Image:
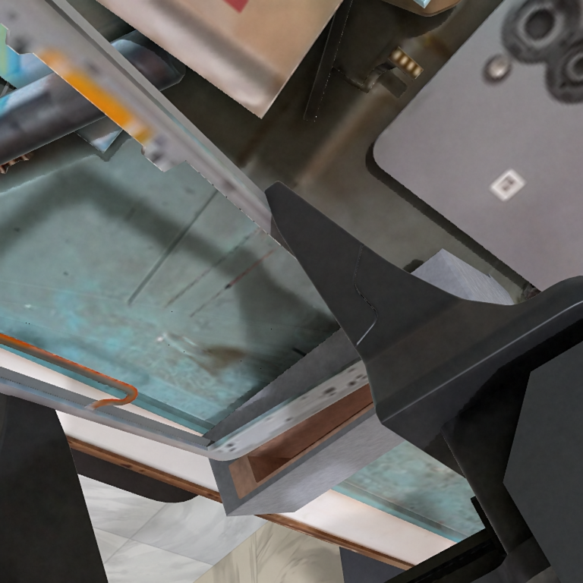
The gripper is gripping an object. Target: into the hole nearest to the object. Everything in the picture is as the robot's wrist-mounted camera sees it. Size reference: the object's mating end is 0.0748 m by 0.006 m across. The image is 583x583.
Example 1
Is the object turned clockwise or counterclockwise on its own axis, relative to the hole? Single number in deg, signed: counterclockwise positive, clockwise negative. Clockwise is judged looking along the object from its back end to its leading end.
0
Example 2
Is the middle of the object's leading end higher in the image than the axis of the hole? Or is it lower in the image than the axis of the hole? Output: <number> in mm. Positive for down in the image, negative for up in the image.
-2.5
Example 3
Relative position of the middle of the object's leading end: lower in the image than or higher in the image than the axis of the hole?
Higher
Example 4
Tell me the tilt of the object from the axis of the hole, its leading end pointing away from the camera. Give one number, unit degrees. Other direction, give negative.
7
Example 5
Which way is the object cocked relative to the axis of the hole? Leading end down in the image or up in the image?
Down
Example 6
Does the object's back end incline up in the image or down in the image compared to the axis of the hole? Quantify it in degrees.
10° up
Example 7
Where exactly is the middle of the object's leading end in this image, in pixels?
[317, 403]
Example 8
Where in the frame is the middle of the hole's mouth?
[331, 412]
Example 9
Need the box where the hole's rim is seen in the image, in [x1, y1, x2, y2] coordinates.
[247, 333, 432, 483]
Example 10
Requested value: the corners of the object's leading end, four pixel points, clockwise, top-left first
[232, 444], [404, 342], [412, 357], [236, 460]
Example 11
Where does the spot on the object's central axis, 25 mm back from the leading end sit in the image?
[278, 381]
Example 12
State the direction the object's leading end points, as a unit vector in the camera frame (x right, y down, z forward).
[0.50, 0.39, 0.78]
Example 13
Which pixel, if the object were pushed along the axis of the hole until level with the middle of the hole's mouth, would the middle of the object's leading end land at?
[334, 405]
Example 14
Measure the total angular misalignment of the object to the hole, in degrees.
12
